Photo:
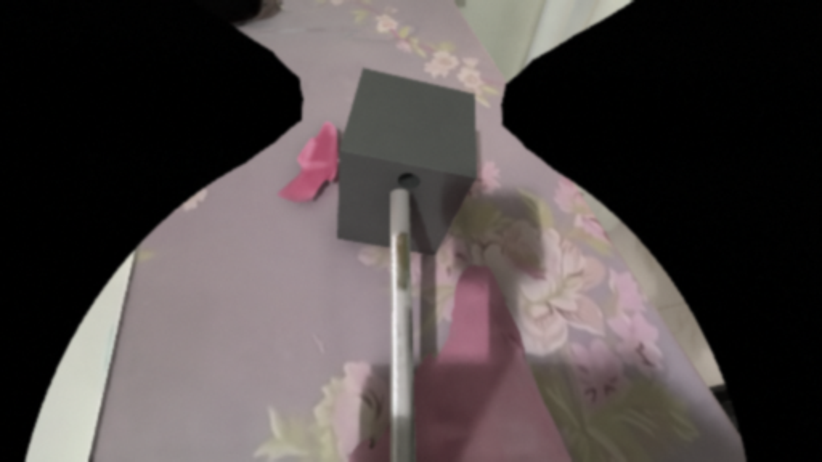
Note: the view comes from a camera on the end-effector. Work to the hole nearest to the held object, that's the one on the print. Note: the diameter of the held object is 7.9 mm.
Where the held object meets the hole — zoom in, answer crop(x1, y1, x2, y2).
crop(320, 110, 490, 280)
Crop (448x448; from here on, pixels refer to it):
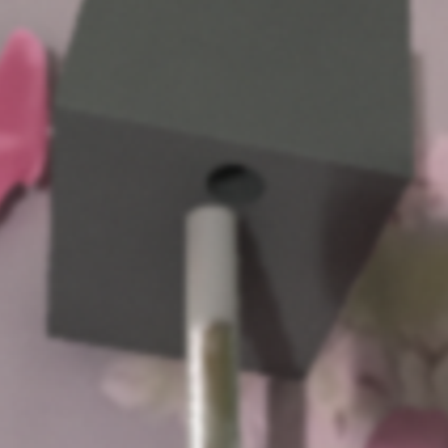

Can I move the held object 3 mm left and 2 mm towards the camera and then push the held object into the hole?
No. That move goes the wrong way. Tilt the held object's rear end 7.3° left and 11.0° towards the camera, pivoting on its leading end. Shift the held object 3 mm right and 2 mm towards the camera. Then push it straight in.
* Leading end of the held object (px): (211, 217)
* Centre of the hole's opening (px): (235, 185)
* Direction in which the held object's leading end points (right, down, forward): [-0.02, -0.93, 0.38]
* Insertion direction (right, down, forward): [0.09, -0.83, 0.55]

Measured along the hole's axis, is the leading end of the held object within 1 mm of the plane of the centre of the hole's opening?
No
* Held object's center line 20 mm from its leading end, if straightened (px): (197, 319)
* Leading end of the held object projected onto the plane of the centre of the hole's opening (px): (215, 191)
